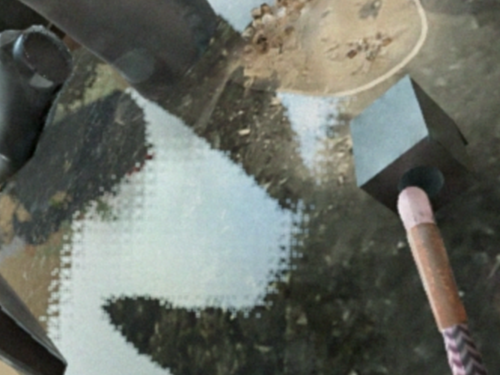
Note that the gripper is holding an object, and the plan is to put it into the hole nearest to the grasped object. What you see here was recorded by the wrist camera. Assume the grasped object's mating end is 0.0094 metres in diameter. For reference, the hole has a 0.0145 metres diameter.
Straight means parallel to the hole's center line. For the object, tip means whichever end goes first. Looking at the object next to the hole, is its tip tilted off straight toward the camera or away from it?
Its tip is tilted off toward the camera.

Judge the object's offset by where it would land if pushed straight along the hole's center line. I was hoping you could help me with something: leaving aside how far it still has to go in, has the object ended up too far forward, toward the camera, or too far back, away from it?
forward

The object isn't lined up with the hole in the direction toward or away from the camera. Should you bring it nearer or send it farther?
Farther

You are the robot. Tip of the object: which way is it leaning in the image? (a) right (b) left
b

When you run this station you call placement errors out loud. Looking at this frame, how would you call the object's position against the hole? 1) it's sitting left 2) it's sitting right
1

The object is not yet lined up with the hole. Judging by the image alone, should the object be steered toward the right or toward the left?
Toward the right

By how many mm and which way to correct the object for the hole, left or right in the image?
4 mm right
